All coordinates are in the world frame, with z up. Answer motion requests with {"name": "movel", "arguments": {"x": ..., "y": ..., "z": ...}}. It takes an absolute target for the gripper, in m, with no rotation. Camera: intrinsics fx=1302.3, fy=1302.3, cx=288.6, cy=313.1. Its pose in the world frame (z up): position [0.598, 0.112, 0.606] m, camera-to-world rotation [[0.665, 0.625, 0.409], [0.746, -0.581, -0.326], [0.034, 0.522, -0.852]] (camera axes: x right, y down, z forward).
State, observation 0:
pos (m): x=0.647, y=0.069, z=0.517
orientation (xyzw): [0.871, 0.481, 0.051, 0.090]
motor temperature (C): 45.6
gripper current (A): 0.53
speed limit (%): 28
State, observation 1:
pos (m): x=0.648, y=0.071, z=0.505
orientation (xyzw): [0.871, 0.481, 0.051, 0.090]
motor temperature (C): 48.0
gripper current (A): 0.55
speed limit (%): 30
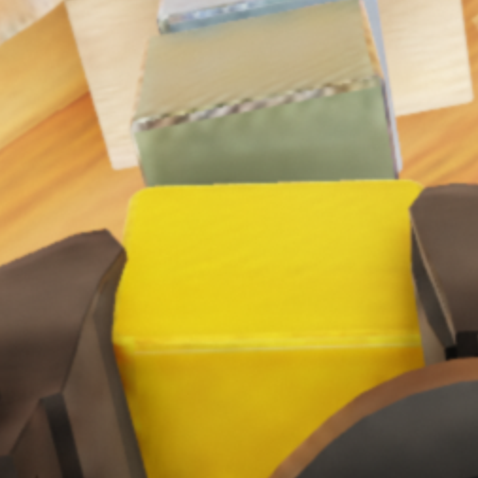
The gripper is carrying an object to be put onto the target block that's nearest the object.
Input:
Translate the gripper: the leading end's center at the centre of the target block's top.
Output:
{"name": "movel", "arguments": {"x": 0.650, "y": 0.070, "z": 0.480}}
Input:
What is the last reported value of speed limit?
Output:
30%
